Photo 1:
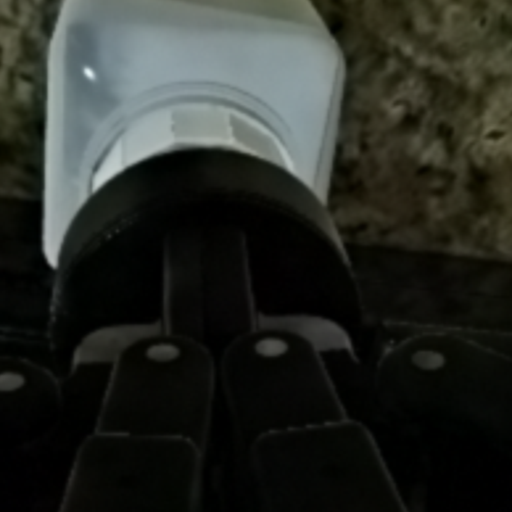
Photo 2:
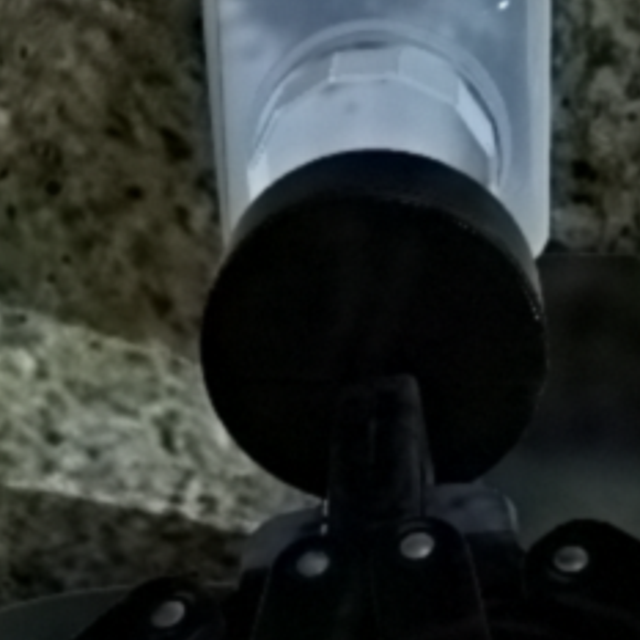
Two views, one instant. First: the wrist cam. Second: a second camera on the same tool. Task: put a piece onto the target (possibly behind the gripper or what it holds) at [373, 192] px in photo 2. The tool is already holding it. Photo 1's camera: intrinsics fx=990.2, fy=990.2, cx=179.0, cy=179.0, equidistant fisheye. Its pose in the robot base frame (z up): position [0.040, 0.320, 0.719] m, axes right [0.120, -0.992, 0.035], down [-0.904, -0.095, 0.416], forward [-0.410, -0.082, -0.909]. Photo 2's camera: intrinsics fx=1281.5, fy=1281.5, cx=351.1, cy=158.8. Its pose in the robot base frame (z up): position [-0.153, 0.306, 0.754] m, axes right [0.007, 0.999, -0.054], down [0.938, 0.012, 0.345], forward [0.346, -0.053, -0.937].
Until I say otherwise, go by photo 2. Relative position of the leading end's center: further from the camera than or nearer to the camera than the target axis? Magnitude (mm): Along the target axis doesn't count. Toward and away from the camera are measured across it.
Further, 7.0 mm
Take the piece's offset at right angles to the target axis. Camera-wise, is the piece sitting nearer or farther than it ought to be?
farther
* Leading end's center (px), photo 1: (200, 279)
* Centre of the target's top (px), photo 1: (197, 237)
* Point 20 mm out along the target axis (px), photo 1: (202, 283)
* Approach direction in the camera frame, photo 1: [-0.03, -0.42, 0.91]
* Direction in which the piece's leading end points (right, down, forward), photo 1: [-0.05, -0.42, 0.91]
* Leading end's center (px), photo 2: (377, 299)
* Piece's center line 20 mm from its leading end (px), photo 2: (371, 355)
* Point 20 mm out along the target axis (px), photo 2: (369, 234)
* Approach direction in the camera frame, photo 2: [0.05, -0.35, 0.94]
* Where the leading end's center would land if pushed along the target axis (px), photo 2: (383, 227)
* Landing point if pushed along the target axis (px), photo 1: (192, 207)
